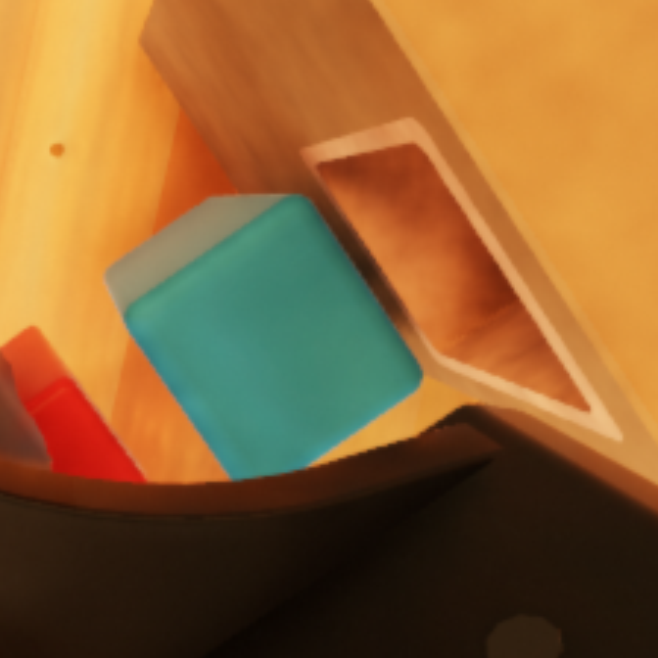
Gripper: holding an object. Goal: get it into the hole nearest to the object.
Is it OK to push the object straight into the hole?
Not yet. Swing the object's back end 4 deg toward the top of the picture and 5 deg away from the viewer, pivoting on its leading end. Twist it 7 deg anticlockwise, as seen from its back end. Move the object 2.4 mm toward the bottom of the picture. Then push it straight in.
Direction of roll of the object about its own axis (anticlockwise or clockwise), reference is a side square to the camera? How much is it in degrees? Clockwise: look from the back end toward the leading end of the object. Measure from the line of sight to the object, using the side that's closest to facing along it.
Clockwise, 22 deg
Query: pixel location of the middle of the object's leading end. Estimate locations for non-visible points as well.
[122, 443]
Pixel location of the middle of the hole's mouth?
[429, 267]
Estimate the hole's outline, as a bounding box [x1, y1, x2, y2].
[311, 141, 597, 416]
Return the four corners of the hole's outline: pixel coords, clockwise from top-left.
[311, 162], [418, 141], [597, 416], [437, 354]
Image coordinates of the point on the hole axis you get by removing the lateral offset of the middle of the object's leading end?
[134, 462]
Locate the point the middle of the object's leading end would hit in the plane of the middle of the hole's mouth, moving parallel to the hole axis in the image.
[415, 249]
